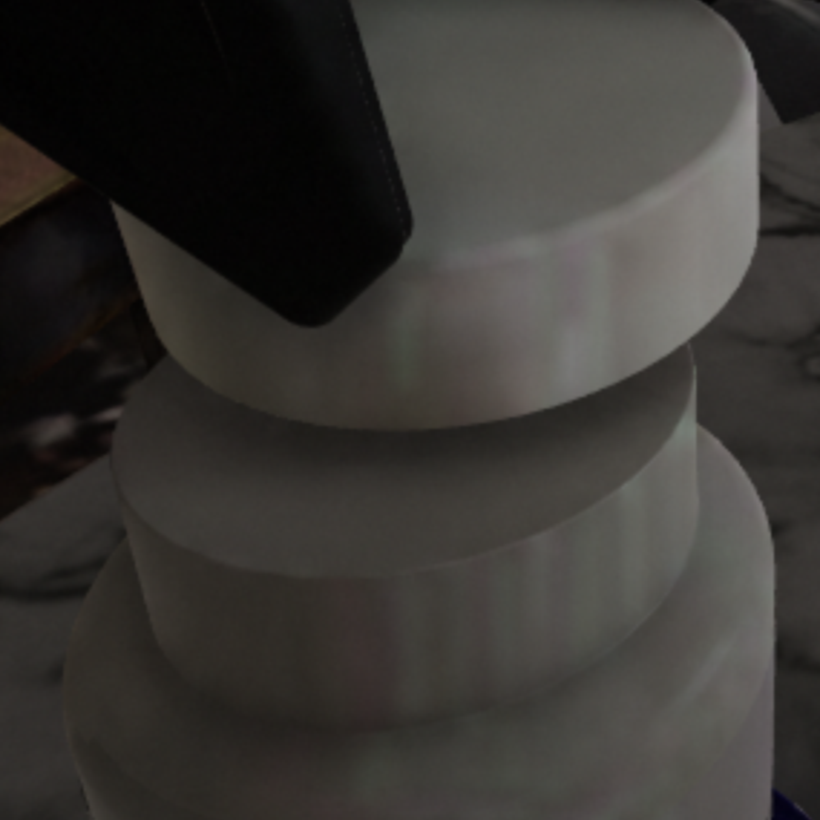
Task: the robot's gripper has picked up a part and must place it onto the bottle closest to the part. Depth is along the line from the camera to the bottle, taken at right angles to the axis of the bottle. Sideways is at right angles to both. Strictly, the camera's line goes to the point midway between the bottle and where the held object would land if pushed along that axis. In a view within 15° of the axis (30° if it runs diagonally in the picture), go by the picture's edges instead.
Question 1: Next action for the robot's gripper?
Swing the part's tail end 3° to the right and 6° away from the viewer, pivoting on its bottom. Move the part 5.1 mm to the left and 12.6 mm toward the viewer. Then push it straight on.

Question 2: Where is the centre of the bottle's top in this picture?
(421, 384)

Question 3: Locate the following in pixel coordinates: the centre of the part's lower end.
(473, 233)

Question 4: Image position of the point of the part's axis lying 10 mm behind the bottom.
(454, 131)

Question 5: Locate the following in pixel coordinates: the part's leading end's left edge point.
(149, 288)

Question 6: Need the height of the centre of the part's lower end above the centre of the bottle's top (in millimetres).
5.4

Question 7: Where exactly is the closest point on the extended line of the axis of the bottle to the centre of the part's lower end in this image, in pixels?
(413, 324)

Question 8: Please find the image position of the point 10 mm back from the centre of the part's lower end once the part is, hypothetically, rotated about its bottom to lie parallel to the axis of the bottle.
(461, 124)

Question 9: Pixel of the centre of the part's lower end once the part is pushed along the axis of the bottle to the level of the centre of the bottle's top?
(479, 288)
